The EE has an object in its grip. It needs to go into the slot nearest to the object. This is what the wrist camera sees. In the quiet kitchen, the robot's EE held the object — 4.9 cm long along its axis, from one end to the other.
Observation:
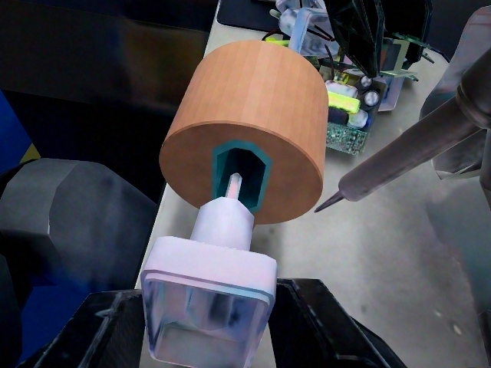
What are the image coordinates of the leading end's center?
x=233, y=196

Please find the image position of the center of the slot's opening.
x=238, y=182

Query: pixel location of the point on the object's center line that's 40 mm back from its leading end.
x=208, y=302

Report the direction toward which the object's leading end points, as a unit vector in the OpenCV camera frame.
[0.13, -0.65, 0.75]

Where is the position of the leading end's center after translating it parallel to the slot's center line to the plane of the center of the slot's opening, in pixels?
x=236, y=183

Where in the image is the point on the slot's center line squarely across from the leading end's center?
x=235, y=196

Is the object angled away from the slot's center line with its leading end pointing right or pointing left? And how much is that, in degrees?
Left, 1 degree

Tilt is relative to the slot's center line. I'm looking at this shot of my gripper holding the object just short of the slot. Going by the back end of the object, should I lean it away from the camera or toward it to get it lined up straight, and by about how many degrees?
Away from the camera, 13°
